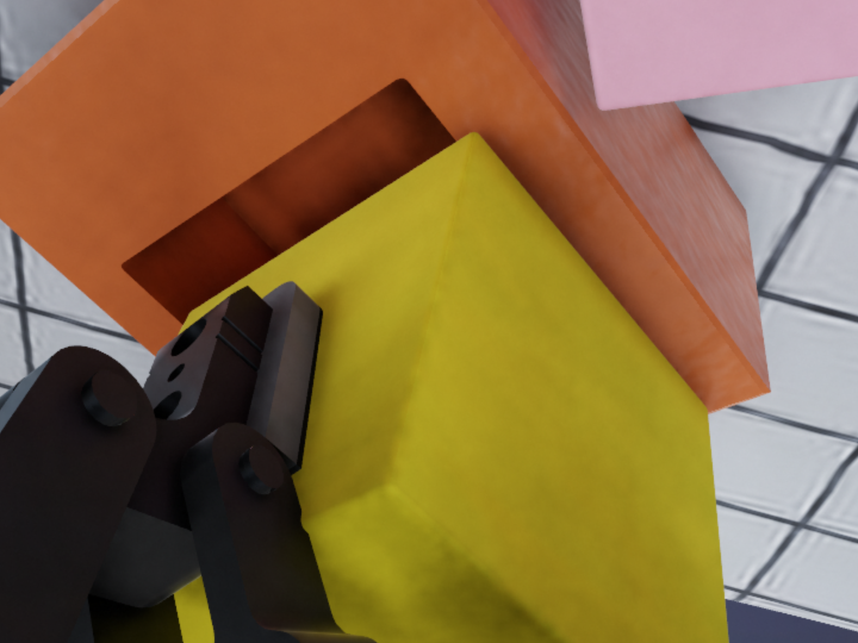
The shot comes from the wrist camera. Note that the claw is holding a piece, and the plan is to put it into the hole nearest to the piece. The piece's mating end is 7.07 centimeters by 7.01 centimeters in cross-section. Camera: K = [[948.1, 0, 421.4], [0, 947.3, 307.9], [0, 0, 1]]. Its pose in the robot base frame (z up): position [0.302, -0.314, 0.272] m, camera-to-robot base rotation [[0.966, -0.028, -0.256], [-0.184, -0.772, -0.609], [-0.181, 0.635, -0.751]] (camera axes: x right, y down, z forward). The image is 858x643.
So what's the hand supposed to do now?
Move the piece 14 mm to the left and 4 mm nearer to the camera. Then push it straight in.
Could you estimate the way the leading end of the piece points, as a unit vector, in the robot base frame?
[-0.01, 0.00, -1.00]
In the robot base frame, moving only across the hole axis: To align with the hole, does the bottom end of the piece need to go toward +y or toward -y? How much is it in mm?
9 mm +y
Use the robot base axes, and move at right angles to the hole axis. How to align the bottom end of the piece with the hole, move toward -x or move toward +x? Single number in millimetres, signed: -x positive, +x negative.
11
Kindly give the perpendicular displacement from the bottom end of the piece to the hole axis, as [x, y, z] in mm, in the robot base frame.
[-11.3, 8.8, 0.0]
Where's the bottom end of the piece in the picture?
(444, 358)
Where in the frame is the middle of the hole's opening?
(377, 320)
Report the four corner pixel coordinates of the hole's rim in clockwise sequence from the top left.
(118, 265), (403, 75), (646, 377), (360, 488)
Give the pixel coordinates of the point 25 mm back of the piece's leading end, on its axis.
(421, 459)
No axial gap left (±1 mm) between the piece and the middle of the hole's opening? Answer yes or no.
Yes
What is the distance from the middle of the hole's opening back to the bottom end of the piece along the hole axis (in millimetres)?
1
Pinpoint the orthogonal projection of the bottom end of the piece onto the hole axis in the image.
(376, 324)
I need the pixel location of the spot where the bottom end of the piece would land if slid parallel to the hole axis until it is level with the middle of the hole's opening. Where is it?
(445, 355)
